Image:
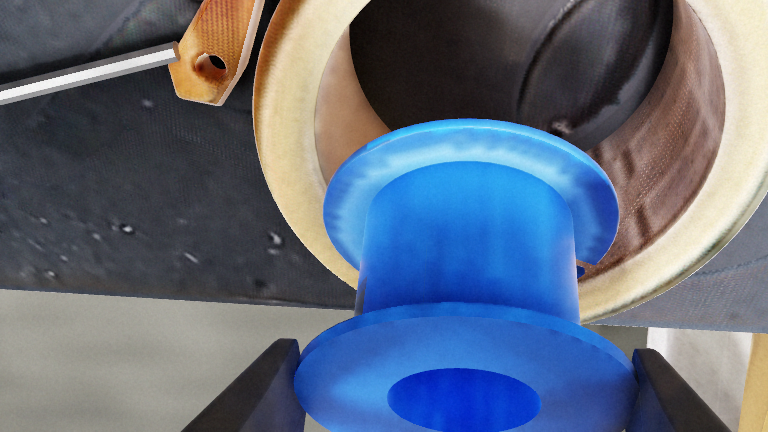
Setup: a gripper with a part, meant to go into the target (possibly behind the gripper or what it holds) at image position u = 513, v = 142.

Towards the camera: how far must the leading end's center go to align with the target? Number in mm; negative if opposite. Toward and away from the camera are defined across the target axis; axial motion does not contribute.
0.6

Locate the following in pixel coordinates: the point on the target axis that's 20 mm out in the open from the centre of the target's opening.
(517, 200)

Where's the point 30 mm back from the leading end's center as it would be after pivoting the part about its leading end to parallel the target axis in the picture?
(465, 343)

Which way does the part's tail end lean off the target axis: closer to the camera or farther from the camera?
farther

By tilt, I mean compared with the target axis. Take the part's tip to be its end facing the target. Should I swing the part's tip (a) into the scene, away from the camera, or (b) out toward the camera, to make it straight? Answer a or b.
a

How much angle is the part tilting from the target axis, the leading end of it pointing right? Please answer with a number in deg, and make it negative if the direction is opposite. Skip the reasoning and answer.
0.6

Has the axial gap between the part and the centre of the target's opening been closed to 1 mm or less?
no

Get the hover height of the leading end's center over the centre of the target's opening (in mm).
24.8 mm

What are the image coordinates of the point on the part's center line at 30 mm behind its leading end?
(465, 378)

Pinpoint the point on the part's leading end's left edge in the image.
(325, 220)

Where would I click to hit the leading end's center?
(468, 219)

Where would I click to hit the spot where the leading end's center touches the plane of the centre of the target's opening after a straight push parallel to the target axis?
(470, 146)

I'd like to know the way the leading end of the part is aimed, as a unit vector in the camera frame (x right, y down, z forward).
[0.08, -0.79, 0.60]
